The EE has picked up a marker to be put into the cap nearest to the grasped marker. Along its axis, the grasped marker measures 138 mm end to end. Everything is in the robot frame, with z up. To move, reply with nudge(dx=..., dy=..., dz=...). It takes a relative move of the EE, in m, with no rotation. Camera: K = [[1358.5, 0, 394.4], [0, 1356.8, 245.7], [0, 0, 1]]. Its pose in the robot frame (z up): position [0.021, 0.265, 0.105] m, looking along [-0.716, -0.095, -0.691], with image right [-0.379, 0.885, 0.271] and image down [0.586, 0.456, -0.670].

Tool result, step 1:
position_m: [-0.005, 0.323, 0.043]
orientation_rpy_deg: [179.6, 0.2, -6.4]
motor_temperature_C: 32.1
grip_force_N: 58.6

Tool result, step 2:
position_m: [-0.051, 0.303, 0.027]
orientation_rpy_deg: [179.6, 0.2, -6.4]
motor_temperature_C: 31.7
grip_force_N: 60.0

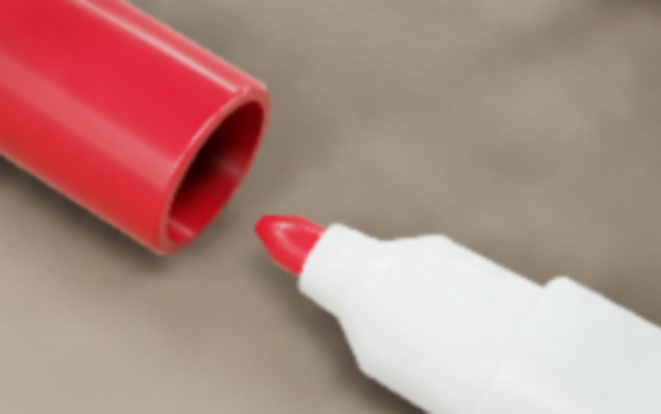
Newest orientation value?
[179.6, 0.2, -6.4]
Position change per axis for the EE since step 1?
[-0.046, -0.020, -0.016]
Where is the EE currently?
[-0.051, 0.303, 0.027]
